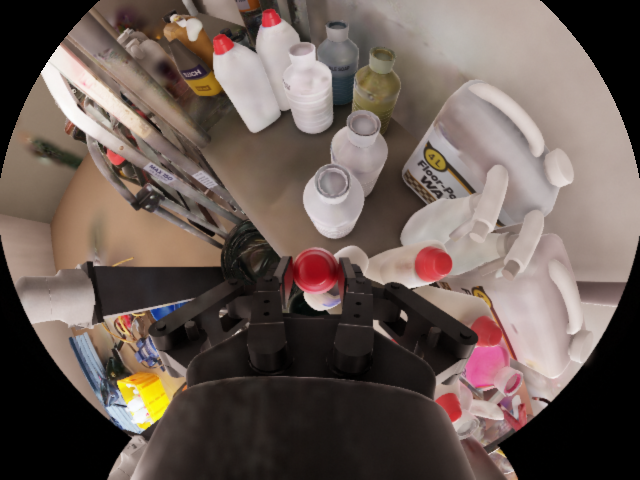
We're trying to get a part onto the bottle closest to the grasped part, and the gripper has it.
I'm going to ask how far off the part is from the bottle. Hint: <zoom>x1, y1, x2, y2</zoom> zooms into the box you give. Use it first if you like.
<zoom>230, 200, 360, 330</zoom>
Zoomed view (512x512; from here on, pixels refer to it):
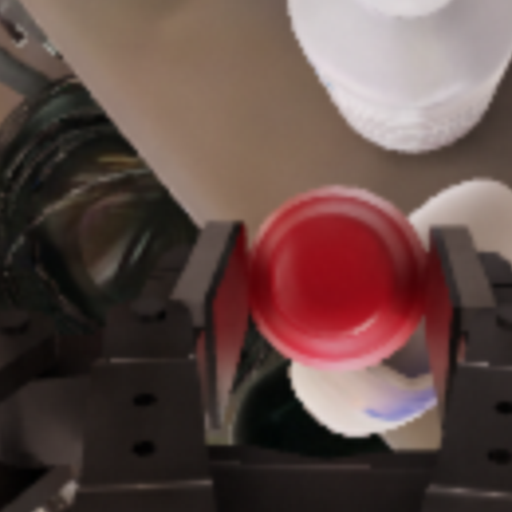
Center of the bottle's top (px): x=414, y=328
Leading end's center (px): x=337, y=279
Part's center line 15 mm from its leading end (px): x=334, y=277
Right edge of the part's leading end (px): x=429, y=279
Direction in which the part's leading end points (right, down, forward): [0.01, 0.15, 0.99]
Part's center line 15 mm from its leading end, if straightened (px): x=328, y=282
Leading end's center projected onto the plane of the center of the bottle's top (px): x=349, y=274
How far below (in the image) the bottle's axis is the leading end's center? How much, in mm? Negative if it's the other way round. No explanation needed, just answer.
-12.1
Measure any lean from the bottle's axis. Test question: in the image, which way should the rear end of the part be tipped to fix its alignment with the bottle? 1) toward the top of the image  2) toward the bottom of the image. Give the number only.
2
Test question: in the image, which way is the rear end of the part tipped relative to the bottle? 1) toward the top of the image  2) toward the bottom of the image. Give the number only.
1
